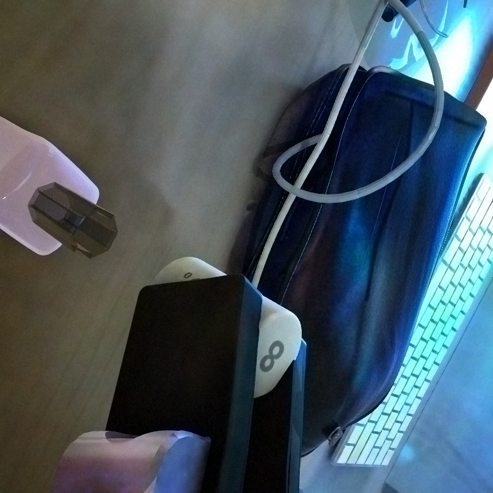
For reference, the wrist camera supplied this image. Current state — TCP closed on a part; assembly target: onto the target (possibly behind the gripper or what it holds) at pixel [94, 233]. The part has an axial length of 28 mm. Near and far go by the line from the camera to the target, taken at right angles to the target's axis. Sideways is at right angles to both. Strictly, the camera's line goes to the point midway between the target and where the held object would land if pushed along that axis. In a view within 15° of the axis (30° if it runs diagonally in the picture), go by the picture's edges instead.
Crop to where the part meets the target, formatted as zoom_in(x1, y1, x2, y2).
zoom_in(0, 140, 300, 440)
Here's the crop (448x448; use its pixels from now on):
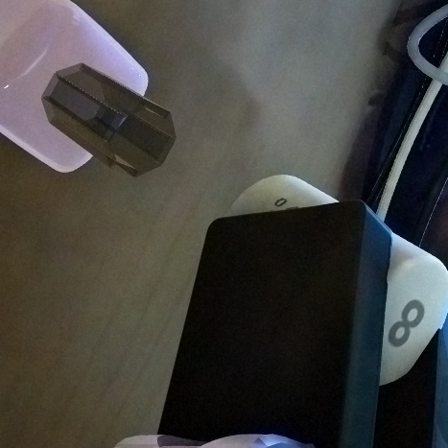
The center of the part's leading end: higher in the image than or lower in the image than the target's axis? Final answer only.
lower
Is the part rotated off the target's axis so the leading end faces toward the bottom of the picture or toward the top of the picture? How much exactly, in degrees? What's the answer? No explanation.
1 deg down
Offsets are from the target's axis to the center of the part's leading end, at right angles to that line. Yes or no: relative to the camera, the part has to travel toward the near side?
Yes
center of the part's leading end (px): (267, 232)
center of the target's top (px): (140, 139)
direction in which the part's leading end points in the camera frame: [-0.69, -0.33, 0.65]
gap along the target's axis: 33 mm
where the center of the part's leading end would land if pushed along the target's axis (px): (151, 152)
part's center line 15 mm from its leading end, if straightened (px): (337, 280)
